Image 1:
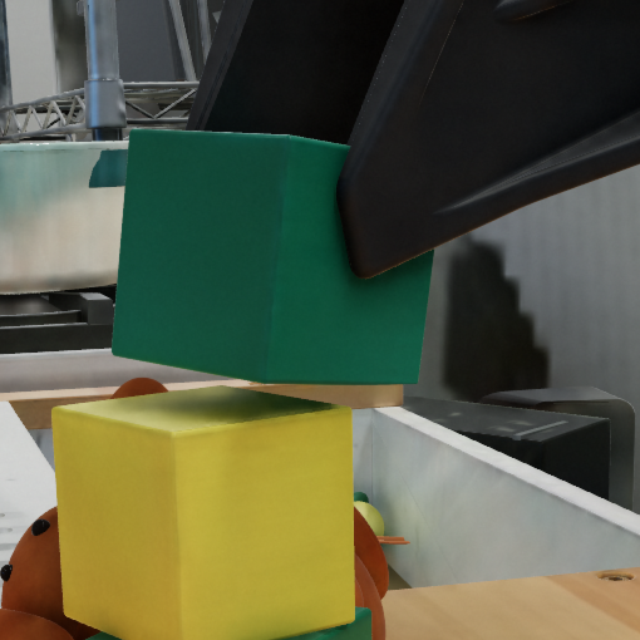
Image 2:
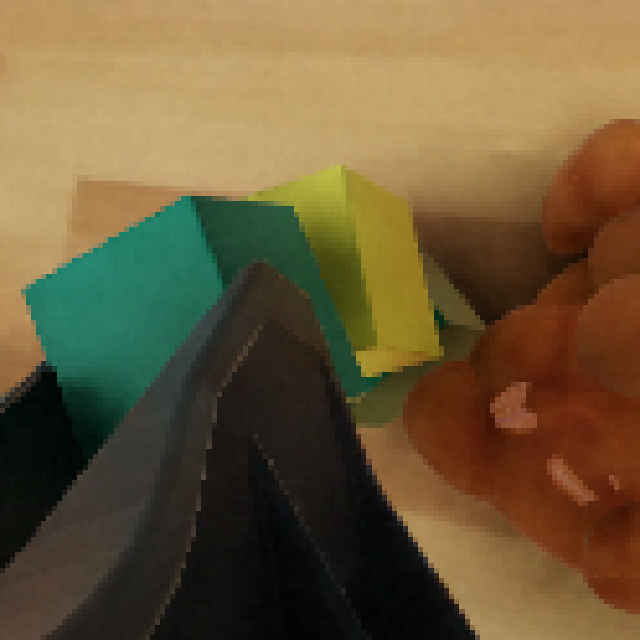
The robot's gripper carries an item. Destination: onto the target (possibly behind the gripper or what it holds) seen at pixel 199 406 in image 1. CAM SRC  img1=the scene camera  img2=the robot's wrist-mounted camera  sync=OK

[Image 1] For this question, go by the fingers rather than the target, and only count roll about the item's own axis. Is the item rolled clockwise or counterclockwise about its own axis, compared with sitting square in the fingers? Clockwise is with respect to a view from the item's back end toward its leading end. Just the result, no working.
counterclockwise
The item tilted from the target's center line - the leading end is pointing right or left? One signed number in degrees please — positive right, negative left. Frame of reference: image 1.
-8
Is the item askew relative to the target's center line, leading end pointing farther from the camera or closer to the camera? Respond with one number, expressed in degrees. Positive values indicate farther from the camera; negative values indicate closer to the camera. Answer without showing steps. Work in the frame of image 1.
-3
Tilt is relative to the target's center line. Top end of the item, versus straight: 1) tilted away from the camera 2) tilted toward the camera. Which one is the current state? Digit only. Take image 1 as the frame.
1
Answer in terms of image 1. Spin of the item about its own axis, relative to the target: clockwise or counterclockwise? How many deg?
9° counterclockwise
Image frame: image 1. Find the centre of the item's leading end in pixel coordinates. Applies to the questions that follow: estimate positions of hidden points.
[264, 371]
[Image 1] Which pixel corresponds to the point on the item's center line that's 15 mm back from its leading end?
[276, 256]
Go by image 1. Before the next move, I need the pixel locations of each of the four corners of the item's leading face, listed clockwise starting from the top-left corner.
[108, 355], [265, 361], [419, 387], [263, 384]
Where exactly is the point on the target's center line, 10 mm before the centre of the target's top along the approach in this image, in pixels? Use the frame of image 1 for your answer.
[196, 329]
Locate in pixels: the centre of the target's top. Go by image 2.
[272, 278]
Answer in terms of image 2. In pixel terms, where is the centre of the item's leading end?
[251, 335]
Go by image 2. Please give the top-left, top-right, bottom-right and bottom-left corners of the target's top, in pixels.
[175, 218], [341, 160], [380, 346], [205, 392]
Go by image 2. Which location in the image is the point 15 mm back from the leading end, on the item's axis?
[199, 343]
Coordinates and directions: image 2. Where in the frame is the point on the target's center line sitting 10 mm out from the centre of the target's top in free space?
[240, 270]
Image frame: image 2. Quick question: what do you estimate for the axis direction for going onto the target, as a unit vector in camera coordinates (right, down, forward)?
[0.45, 0.11, 0.89]
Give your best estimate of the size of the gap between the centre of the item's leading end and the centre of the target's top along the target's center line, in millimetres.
4
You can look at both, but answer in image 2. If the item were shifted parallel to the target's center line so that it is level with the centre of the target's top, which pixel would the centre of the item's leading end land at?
[264, 337]
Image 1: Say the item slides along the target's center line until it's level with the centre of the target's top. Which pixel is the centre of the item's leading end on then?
[265, 401]
